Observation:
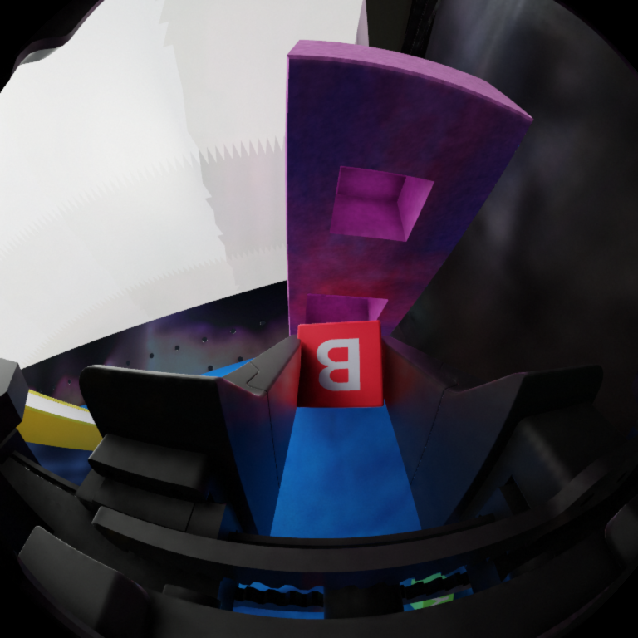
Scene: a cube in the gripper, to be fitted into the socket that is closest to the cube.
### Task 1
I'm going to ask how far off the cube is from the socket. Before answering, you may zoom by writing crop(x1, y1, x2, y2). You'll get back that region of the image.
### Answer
crop(220, 240, 420, 440)
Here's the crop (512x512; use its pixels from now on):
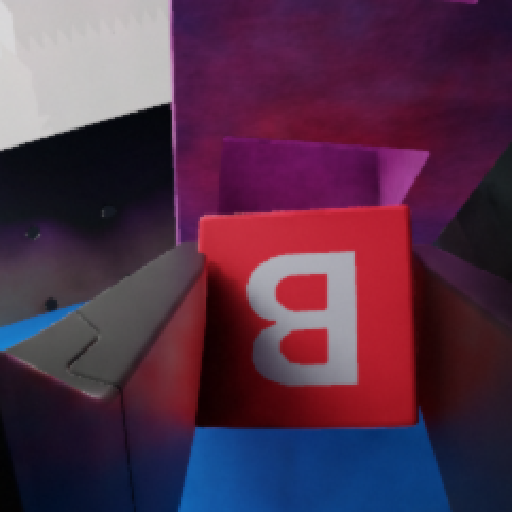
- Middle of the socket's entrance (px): x=313, y=191
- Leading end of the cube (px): x=315, y=237
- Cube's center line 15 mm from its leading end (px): x=316, y=331
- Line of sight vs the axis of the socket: 63.2°
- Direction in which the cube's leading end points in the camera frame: [0.01, -0.95, 0.32]
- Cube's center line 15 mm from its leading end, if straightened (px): x=315, y=329
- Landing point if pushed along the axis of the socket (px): x=314, y=184
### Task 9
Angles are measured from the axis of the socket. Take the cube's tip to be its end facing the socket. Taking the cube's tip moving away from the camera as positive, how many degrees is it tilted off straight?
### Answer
-7.5°
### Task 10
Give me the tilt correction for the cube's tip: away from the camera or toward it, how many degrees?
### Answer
Away from the camera, 7.5°
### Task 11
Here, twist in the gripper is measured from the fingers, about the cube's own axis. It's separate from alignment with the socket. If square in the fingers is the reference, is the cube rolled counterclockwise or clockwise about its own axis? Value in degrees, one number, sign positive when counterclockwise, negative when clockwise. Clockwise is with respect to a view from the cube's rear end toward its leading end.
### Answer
12.6
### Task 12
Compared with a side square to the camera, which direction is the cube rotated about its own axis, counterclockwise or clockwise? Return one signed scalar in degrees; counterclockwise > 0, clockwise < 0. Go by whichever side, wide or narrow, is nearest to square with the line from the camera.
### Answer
6.8
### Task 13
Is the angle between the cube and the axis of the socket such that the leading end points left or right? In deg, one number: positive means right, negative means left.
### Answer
-0.4
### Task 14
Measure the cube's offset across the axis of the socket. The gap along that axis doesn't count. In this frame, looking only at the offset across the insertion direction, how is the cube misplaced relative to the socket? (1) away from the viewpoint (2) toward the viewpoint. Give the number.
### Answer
2
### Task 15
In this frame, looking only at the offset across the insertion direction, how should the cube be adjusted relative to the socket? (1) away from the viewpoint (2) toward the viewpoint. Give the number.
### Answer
1
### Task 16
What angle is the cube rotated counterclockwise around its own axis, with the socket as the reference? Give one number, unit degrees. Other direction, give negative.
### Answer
16.2
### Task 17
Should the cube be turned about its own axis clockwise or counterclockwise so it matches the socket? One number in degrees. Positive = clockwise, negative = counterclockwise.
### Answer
16.2
